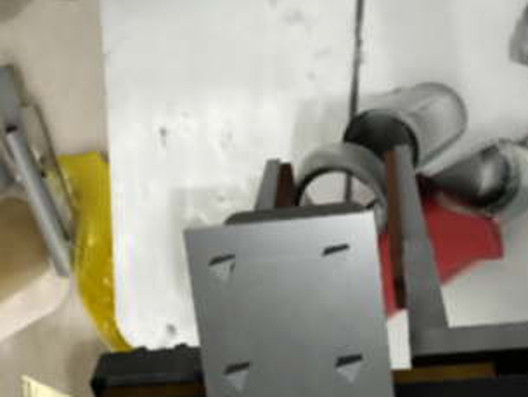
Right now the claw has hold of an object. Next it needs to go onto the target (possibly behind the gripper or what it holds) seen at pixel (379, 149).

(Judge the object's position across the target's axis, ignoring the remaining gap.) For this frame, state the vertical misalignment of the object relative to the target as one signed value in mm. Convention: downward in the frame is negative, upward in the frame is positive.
-6 mm
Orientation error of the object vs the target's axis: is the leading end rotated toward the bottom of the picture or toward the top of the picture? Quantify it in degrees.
up, 3°
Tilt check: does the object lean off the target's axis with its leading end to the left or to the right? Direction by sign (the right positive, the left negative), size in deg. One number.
-21
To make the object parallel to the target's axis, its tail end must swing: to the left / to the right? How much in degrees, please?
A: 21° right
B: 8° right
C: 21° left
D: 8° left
C
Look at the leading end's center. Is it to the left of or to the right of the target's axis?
left
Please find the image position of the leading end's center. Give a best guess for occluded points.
(343, 182)
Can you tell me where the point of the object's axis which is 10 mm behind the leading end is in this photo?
(341, 196)
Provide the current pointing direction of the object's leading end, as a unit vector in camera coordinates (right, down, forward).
[0.09, -0.37, 0.93]
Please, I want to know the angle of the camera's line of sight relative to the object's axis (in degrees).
23°
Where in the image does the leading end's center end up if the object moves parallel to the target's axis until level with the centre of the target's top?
(366, 165)
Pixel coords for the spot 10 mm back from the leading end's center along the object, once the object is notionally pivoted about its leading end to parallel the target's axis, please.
(328, 193)
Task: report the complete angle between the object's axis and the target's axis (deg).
21°
